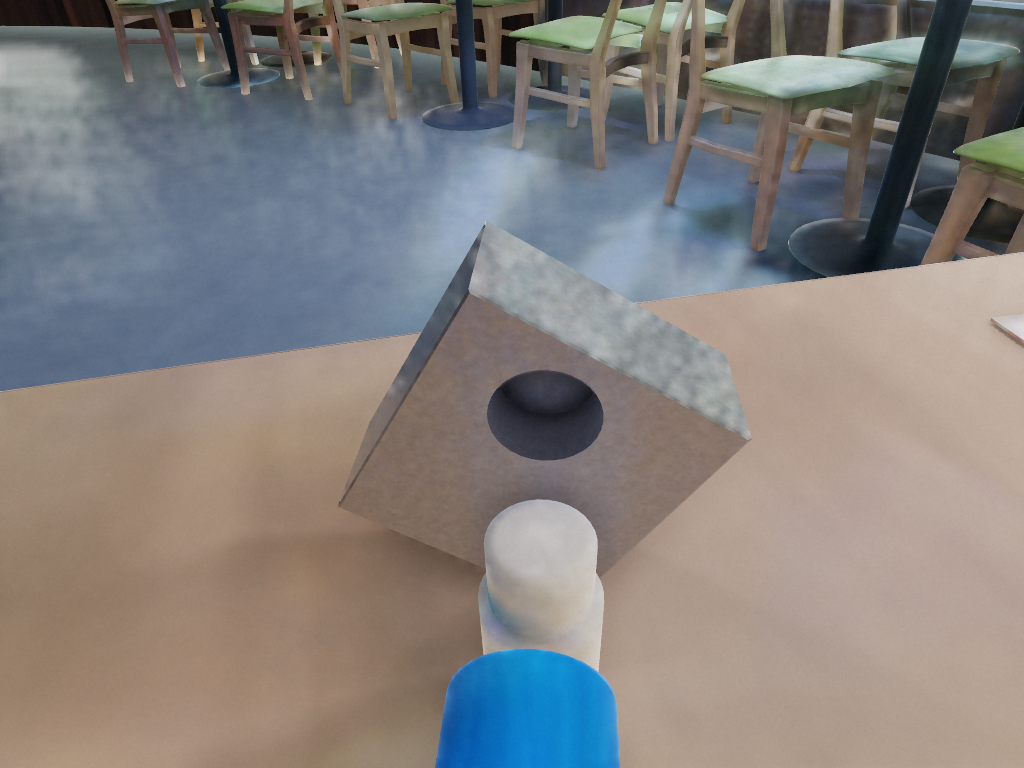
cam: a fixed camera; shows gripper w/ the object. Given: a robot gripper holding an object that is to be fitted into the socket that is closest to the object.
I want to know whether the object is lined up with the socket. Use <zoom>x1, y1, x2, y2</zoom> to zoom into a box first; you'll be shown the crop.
<zoom>250, 228, 790, 768</zoom>
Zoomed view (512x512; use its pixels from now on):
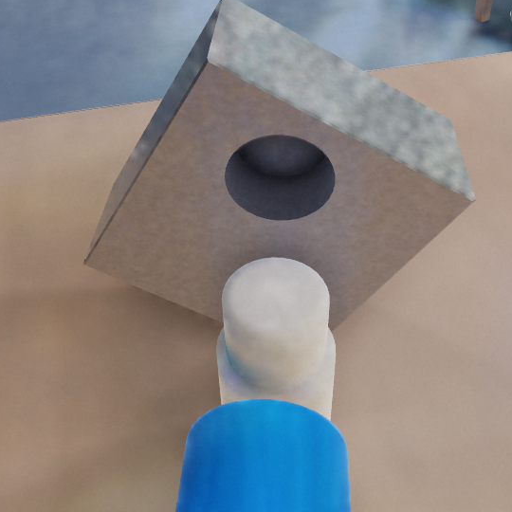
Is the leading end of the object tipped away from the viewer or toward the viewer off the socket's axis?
away
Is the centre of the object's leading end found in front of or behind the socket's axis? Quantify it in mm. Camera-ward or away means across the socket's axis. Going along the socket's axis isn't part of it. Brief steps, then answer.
Leading end at [266, 449], socket at [279, 179]
Gap along the axis ≈ 62.8 mm
Pushed straight in, it lands at [280, 186]
Its miss has a component of 6.1 px away from the viewer
Scale that way ≈ 3.34 px/mm
Offset = 6.1 / 3.34 = 1.8 mm
Answer: 1.8 mm behind
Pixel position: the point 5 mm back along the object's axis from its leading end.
[264, 481]
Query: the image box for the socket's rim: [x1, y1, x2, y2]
[225, 134, 335, 220]
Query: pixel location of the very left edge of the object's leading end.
[186, 443]
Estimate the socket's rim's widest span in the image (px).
110
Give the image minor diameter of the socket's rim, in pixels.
85
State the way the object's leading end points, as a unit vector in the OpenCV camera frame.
[0.07, -0.54, 0.84]
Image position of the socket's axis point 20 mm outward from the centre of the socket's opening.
[275, 241]
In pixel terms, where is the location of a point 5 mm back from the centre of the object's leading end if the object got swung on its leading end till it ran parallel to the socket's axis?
[264, 482]
